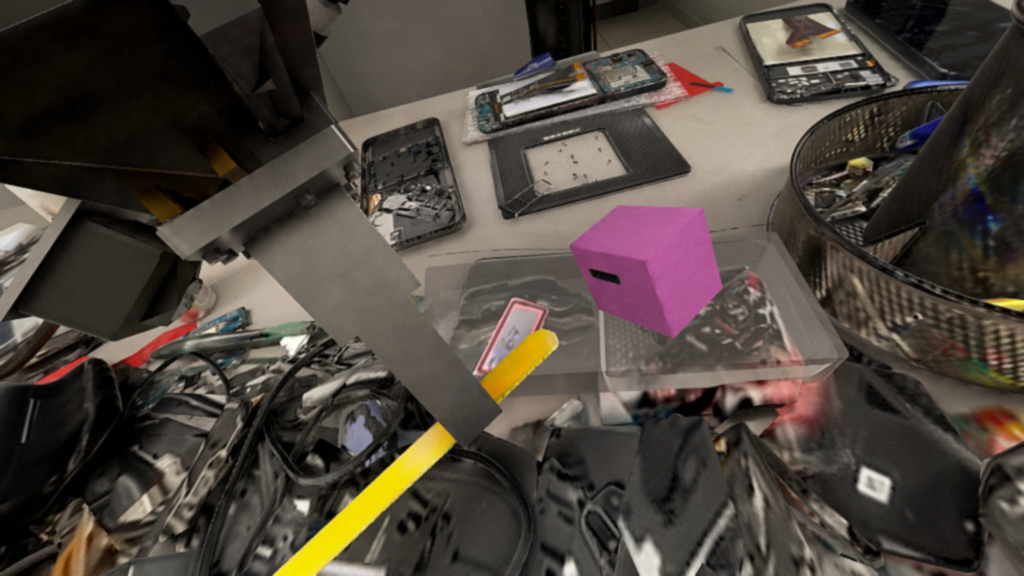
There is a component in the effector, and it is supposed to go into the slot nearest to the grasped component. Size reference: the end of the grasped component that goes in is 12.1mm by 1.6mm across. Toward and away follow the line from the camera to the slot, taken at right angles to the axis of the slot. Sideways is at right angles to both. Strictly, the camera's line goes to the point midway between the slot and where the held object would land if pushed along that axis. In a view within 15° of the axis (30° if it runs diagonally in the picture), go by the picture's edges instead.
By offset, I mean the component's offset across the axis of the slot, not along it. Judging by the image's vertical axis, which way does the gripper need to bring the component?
Up
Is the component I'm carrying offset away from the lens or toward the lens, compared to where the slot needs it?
It's offset away from the lens.
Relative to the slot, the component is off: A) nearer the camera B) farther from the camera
B
